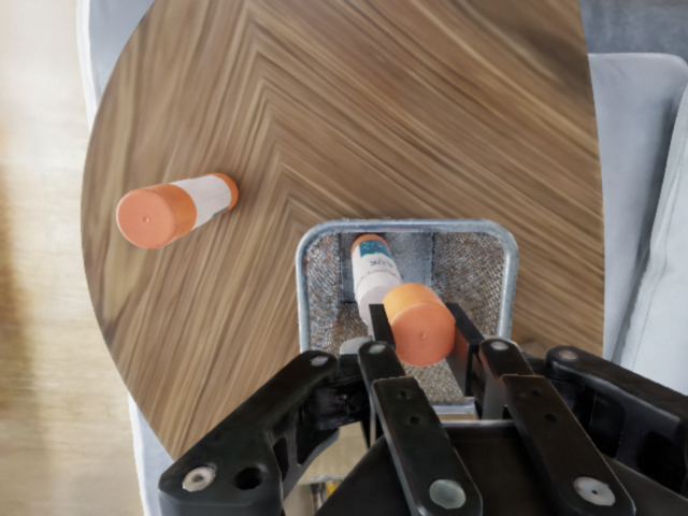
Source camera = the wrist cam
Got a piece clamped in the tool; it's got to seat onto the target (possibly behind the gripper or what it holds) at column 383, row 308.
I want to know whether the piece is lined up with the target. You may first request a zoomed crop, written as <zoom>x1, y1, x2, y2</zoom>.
<zoom>310, 190, 470, 350</zoom>
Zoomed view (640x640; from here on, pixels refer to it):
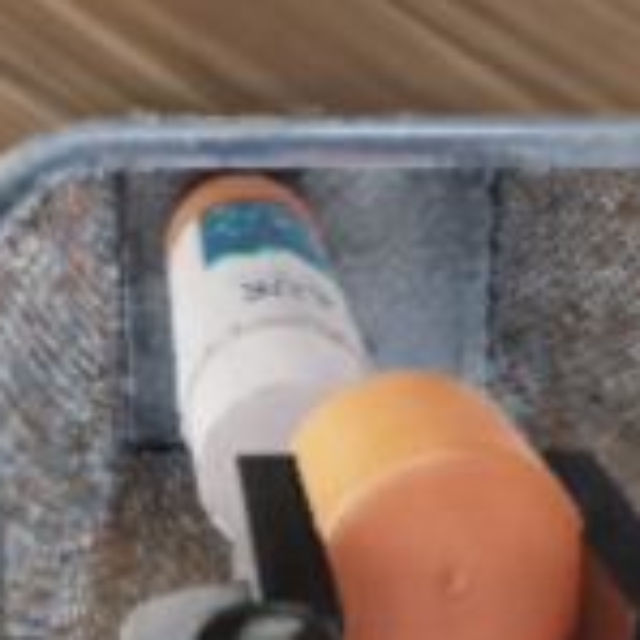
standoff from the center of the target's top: 15 mm
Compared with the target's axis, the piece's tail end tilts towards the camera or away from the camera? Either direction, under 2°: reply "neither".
towards
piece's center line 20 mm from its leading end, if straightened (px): (437, 575)
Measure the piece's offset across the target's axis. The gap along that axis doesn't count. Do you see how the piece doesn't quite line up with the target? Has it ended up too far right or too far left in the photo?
It's ended up too far right.
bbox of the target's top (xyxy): [198, 379, 393, 559]
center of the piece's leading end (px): (402, 489)
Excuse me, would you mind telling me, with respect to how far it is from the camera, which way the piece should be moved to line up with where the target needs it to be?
Farther from the camera
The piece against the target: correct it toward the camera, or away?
away
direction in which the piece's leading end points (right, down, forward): [-0.02, -0.22, 0.98]
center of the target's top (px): (295, 472)
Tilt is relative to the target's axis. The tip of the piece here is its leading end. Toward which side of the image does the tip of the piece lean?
Left
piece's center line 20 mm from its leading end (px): (442, 562)
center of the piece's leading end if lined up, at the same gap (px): (309, 527)
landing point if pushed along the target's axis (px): (381, 436)
